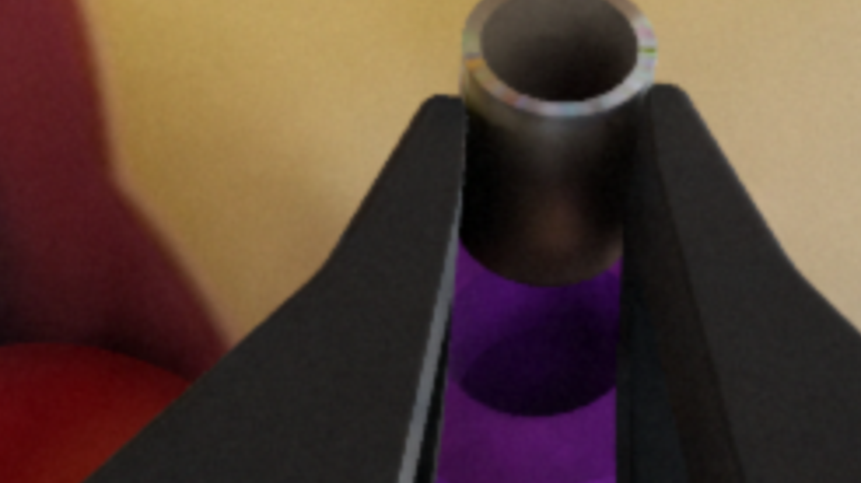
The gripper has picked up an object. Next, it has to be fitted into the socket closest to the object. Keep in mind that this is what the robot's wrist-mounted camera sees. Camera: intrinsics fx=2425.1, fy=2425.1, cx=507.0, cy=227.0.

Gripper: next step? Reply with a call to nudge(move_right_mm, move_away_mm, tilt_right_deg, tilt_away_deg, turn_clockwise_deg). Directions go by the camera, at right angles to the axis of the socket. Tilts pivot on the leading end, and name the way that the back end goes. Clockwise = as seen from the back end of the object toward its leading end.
nudge(-1.7, 0.6, -9, 0, 0)
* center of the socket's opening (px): [540, 332]
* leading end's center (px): [543, 216]
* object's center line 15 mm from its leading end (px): [555, 89]
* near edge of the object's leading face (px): [554, 287]
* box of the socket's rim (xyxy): [440, 253, 641, 416]
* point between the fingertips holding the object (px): [548, 149]
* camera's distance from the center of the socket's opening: 21.0 cm
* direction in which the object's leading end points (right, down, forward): [-0.05, 0.64, 0.77]
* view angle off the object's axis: 40°
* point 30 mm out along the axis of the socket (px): [505, 102]
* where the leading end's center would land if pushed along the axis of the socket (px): [561, 335]
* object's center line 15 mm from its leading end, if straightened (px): [525, 93]
